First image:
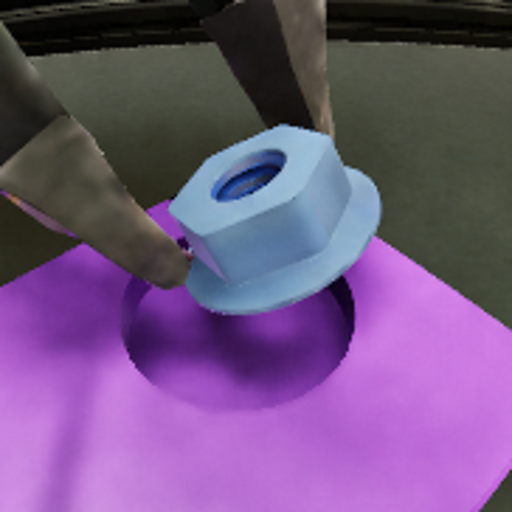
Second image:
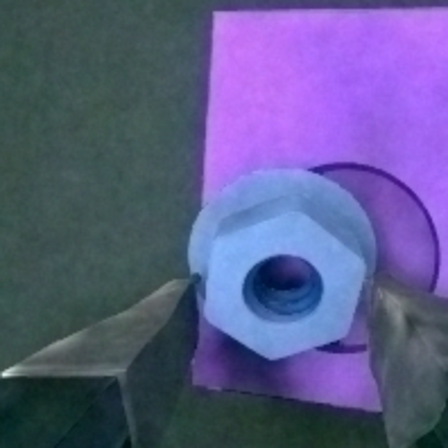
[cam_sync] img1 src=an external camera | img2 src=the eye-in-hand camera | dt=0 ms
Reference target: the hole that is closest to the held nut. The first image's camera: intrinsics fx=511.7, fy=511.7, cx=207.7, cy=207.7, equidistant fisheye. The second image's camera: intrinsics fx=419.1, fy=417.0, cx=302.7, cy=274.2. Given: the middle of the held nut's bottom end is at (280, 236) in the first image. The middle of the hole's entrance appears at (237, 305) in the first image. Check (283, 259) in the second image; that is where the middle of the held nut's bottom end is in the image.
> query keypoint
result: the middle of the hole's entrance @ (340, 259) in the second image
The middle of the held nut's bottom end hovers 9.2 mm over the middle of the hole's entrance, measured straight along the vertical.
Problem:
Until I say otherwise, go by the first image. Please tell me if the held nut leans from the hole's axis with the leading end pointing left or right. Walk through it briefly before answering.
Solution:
Leading end at (280, 236)
10 mm back along its center line: (253, 186)
If it were straight, that would be at (282, 186)
The difference has a component of 29.0 px left
At about 6.74 px/mm, that's 29.0 / 6.74 = 4.3 mm
Its tail end leans asin(4.3 / 10) = 25° that way, so its leading end points right
=> Right

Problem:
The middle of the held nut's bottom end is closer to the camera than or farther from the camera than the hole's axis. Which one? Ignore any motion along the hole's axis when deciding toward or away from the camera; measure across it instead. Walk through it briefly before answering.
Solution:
Leading end at (280, 236), hole at (237, 305)
Gap along the axis ≈ 9.2 mm
Pushed straight in, it lands at (277, 274)
Its miss has a component of 31.4 px farther from the camera
Scale that way ≈ 4.55 px/mm
Offset = 31.4 / 4.55 = 6.9 mm
=> Farther

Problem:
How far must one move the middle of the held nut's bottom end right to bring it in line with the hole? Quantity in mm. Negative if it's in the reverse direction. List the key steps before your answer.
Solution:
Leading end at (280, 236), hole at (237, 305)
Gap along the axis ≈ 9.2 mm
Pushed straight in, it lands at (277, 274)
Its miss has a component of 40.1 px right
Scale that way ≈ 5.98 px/mm
Offset = 40.1 / 5.98 = 6.7 mm
=> -6.7

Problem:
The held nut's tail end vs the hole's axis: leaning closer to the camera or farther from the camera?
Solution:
Farther
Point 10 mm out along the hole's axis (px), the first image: (236, 263)
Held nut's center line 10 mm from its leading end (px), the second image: (283, 285)
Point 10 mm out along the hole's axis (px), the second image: (335, 260)
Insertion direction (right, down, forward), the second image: [0.17, -0.06, 0.98]
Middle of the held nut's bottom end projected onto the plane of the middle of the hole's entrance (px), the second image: (293, 258)

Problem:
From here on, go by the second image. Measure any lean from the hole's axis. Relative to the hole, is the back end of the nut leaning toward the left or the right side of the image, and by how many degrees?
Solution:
Toward the right side, 12 degrees

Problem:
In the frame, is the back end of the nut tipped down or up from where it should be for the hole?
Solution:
down

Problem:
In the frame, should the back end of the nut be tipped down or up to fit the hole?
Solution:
up
